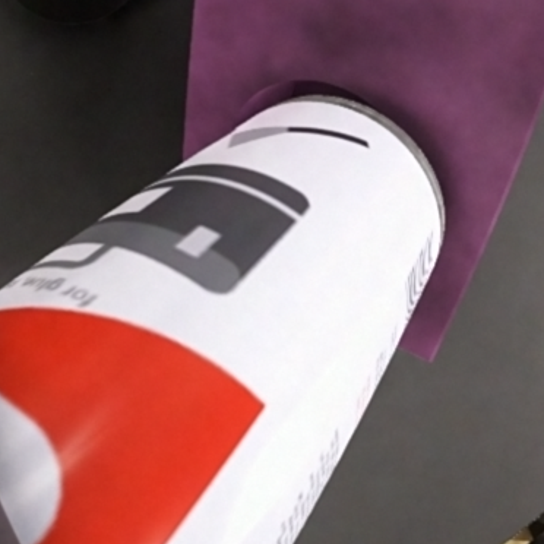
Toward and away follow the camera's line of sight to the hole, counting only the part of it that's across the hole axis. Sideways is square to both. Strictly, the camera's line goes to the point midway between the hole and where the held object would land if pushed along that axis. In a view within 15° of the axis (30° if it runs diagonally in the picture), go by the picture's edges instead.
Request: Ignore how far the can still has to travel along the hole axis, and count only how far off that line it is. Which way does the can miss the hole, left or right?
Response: right
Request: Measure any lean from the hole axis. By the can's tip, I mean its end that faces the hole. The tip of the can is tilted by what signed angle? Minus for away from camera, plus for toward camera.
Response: -3.6°
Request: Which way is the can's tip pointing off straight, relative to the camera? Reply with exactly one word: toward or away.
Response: away
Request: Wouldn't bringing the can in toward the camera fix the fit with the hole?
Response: No
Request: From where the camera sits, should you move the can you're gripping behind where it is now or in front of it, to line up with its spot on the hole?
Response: Behind
